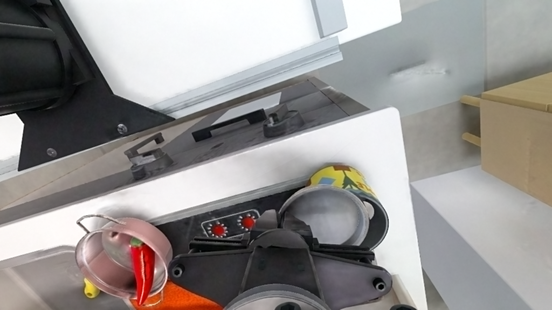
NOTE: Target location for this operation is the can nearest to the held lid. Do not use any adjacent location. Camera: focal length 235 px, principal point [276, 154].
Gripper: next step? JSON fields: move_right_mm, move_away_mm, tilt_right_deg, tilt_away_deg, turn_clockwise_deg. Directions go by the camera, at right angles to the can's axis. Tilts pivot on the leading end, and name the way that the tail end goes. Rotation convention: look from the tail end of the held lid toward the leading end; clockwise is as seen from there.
{"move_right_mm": 18.1, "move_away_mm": 21.5, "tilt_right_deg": -1, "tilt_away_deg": 0, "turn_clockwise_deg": 0}

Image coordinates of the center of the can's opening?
[347, 227]

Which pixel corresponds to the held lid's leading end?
[320, 218]

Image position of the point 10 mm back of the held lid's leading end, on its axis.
[322, 227]

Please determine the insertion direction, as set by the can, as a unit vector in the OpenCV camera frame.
[0.05, -0.38, 0.92]

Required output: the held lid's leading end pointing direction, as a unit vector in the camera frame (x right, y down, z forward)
[0.04, -0.37, 0.93]

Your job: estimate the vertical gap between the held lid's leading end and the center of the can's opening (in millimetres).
8.6

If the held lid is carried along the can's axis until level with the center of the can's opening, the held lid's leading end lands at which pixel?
[319, 211]

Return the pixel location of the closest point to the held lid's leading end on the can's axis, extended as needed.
[350, 235]
